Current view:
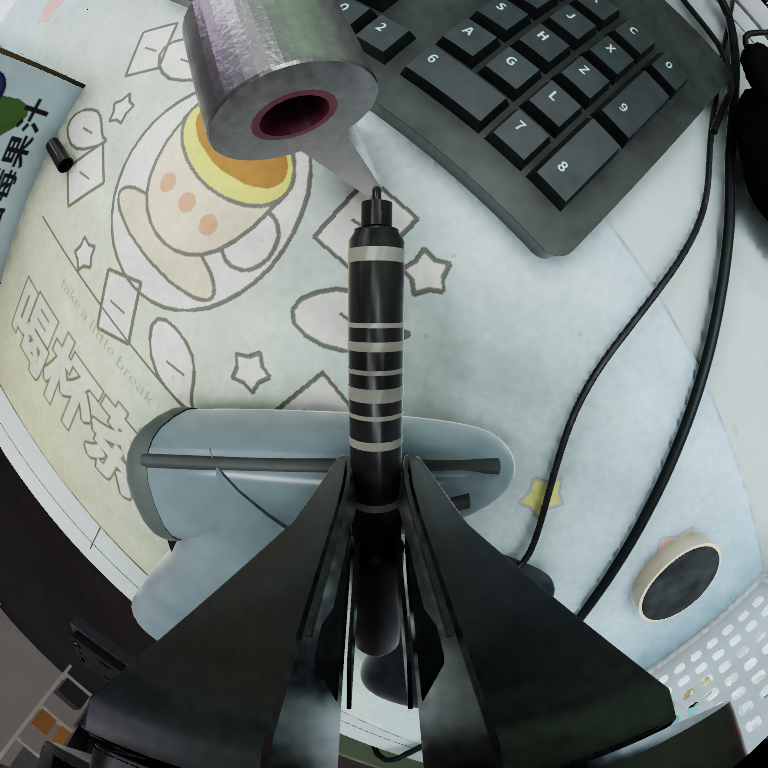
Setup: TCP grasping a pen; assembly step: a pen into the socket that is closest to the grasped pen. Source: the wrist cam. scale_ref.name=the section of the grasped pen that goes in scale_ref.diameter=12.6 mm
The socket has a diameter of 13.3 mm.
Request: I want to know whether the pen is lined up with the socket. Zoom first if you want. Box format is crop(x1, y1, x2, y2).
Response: crop(210, 80, 570, 440)
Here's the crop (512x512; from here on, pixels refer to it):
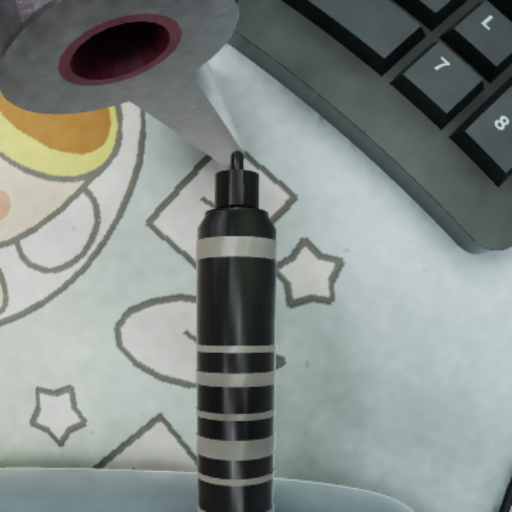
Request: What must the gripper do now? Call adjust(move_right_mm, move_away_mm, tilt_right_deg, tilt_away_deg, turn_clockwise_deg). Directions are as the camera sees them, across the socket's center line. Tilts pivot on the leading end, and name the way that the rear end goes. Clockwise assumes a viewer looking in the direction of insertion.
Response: adjust(-10.4, -19.9, 20, 1, 0)
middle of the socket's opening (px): (120,52)
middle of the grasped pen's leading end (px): (237,150)
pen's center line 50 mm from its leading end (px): (235,461)
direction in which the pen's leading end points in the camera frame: [0.01, -0.98, -0.21]
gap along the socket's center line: 13.1 mm
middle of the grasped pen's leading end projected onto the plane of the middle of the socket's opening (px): (210,82)
